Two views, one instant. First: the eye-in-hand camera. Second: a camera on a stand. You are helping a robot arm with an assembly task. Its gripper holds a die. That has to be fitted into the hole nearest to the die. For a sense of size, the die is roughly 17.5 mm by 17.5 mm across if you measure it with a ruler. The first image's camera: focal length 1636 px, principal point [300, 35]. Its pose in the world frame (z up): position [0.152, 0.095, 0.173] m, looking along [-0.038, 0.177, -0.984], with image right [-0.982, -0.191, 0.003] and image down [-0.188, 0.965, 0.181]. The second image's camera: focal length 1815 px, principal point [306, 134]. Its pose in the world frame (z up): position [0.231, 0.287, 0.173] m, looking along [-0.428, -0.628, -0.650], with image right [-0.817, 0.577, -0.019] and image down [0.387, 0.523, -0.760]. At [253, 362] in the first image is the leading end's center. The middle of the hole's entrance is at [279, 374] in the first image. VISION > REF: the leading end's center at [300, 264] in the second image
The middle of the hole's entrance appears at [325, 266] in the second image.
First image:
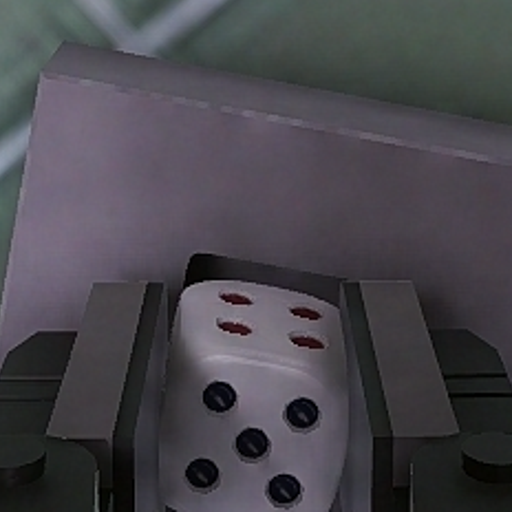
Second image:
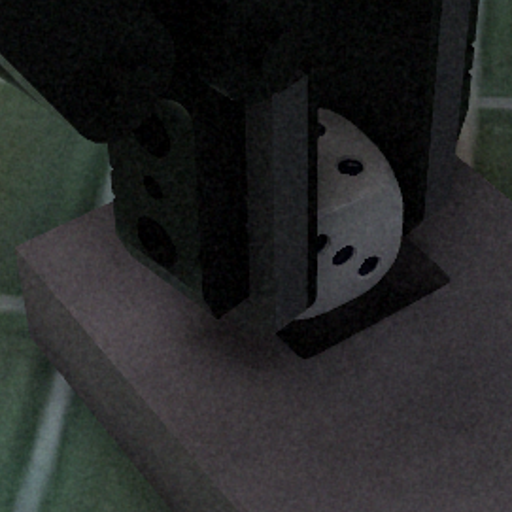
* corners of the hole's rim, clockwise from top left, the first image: [189, 249], [410, 290], [365, 495], [150, 456]
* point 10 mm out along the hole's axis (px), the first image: [278, 414]
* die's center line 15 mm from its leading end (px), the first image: [252, 432]
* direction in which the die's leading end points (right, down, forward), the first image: [-0.02, -0.23, 0.97]
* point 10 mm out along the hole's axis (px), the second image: [324, 206]
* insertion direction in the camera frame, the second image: [0.02, 0.76, 0.65]
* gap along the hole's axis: 0.12 cm
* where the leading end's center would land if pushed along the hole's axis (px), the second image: [300, 271]
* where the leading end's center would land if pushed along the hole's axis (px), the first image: [253, 358]
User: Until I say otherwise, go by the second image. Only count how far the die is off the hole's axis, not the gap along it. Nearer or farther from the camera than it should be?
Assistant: nearer
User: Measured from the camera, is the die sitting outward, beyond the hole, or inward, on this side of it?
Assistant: Inward
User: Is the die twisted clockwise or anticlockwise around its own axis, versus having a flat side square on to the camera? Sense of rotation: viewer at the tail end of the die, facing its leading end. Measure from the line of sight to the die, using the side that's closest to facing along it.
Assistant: anticlockwise
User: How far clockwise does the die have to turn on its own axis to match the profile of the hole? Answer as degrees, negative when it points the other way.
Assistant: -1
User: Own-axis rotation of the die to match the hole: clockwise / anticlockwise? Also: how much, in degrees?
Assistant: anticlockwise, 1 degree
